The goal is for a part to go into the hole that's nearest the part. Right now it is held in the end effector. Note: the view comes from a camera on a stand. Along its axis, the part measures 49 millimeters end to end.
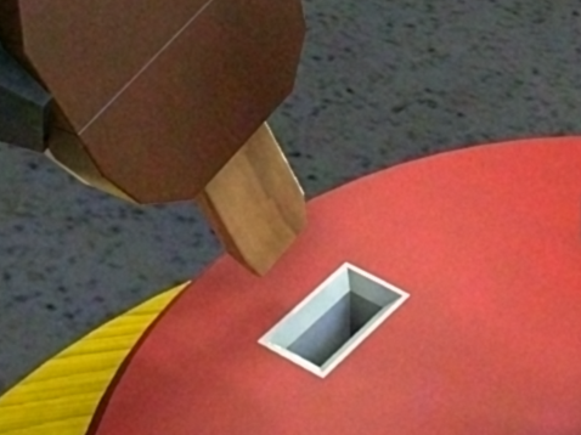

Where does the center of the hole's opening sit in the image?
[335, 317]

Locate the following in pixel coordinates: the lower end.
[281, 249]

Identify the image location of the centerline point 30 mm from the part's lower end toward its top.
[150, 20]

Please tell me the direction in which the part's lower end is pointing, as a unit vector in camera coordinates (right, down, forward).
[0.31, 0.70, 0.64]

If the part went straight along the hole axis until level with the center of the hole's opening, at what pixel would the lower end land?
[283, 296]

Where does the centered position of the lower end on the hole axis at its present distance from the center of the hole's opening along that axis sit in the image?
[334, 271]

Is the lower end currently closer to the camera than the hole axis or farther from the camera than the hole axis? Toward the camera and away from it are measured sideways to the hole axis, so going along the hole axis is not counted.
Farther

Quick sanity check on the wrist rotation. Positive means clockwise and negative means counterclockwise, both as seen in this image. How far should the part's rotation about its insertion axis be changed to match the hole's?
-3°

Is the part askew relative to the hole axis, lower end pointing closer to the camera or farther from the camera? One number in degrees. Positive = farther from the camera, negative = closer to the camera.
4

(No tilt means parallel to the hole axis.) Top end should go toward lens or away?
away

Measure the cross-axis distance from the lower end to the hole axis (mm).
6.0 mm
